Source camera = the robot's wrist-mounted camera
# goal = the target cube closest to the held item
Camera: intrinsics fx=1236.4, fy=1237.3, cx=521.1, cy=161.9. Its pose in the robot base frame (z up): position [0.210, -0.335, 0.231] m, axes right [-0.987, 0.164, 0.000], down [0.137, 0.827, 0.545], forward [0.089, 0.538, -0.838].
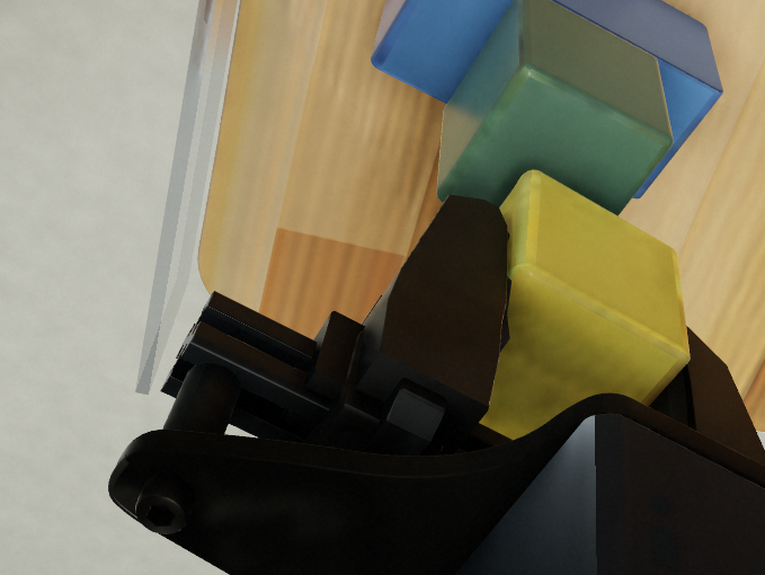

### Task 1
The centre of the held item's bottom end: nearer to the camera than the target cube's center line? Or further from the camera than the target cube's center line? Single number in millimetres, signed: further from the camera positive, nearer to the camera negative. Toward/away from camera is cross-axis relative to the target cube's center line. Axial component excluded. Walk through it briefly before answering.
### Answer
Leading end at [555, 272], target cube at [553, 173]
Gap along the axis ≈ 9.1 mm
Pushed straight on, it lands at [554, 239]
Its miss has a component of 66.1 px further from the camera
Scale that way ≈ 4.85 px/mm
Offset = 66.1 / 4.85 = 13.6 mm
Final answer: +13.6

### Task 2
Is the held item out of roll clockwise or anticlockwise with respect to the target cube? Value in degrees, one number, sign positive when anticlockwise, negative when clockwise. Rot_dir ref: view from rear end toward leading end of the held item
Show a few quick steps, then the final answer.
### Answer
Across its leading end, its midline runs from [479, 229] to [629, 313]
Matched to the target cube, that would run from [477, 231] to [631, 311]
So it's rolled about 2° clockwise
Final answer: -2

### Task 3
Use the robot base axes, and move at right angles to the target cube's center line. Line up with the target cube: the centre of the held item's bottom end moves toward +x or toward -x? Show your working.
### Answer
Move to the right ≈ 0.3 mm, along [-0.99, 0.12, 0.00]
Move further from the camera ≈ -13.6 mm, along [0.12, 0.99, 0.00]
x: 0.3 × -0.99 + -13.6 × 0.12 = -1.9 mm
Final answer: -x

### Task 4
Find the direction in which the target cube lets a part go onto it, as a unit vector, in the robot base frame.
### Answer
[0.00, 0.00, -1.00]

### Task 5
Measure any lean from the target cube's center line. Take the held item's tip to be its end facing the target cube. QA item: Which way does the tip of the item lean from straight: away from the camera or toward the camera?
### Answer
The tip leans 5° away from the camera.

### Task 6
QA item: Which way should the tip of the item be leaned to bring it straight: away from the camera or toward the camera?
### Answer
The tip should be leaned 5° toward the camera.

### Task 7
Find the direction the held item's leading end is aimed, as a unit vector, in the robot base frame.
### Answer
[-0.03, 0.09, -1.00]

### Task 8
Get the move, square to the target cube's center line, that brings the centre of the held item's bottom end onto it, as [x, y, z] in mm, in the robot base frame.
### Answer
[-1.9, -13.5, 0.0]

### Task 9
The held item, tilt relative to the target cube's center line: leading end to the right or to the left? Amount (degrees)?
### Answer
Right, 2°

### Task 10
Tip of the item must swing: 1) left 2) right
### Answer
1

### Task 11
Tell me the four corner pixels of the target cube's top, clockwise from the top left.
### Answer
[524, 64], [677, 143], [579, 271], [432, 202]

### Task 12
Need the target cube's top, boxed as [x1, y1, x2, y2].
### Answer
[432, 64, 677, 271]

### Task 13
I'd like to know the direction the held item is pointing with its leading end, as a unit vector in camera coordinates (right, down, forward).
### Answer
[0.04, -0.48, 0.88]

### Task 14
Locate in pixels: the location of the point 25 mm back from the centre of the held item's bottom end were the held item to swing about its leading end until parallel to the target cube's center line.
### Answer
[559, 376]
